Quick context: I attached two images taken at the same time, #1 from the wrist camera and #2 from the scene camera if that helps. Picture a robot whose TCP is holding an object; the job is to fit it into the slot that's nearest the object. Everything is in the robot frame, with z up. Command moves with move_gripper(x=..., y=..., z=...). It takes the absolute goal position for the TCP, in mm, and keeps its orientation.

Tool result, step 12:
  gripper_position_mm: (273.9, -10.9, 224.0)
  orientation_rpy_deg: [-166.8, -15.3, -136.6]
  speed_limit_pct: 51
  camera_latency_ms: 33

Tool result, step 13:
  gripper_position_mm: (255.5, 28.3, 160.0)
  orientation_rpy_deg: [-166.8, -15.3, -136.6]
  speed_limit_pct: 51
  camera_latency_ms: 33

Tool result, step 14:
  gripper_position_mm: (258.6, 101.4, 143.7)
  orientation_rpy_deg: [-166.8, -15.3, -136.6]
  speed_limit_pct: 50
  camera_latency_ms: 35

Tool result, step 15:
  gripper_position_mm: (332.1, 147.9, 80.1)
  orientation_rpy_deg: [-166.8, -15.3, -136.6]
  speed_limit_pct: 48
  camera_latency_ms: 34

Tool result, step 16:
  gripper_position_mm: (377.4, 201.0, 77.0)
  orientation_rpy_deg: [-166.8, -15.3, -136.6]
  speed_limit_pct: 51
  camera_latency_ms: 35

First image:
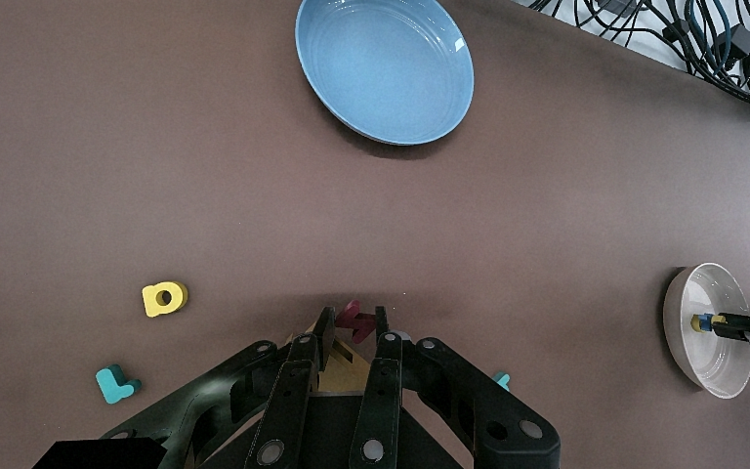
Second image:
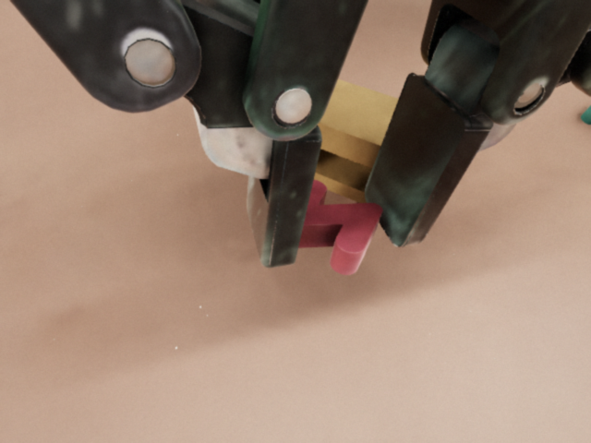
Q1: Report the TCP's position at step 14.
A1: (258.6, 101.4, 143.7)
